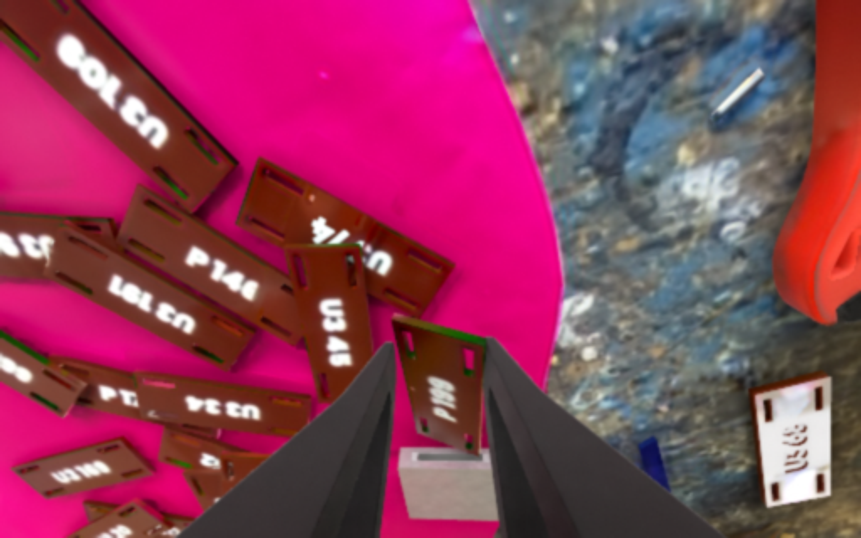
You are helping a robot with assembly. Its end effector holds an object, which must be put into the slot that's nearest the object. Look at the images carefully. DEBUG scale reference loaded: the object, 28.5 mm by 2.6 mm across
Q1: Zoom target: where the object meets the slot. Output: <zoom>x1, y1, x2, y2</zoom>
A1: <zoom>350, 220, 640, 510</zoom>
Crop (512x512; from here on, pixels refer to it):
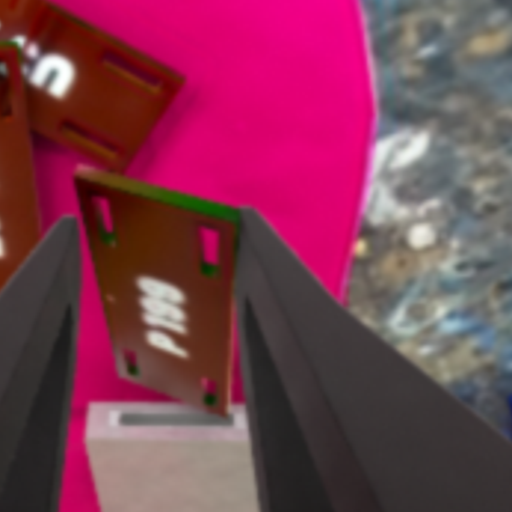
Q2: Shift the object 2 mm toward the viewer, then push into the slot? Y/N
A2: No. Swing the object's back end 7 degrees away from the viewer, pivoting on its leading end. Roll it 20 degrees anticlockwise, as seen from its back end. Then make that move, and push it straight in.
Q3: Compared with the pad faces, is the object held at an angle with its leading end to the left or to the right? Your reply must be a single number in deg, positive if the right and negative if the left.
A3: +3
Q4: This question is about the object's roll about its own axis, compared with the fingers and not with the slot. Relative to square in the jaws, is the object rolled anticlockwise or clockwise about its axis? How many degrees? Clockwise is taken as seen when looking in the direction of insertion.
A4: 21 degrees clockwise
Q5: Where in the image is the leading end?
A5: (173, 391)
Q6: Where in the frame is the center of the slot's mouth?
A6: (176, 419)
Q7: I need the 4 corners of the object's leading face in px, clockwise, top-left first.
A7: (122, 366), (229, 407), (226, 418), (118, 376)
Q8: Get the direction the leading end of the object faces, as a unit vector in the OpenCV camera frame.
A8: [0.07, 0.73, 0.68]
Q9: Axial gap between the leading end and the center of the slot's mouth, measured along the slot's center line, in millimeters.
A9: 9 mm
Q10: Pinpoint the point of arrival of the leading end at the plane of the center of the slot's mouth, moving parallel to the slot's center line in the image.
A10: (174, 411)
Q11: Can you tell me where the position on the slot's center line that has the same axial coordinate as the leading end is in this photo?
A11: (175, 400)
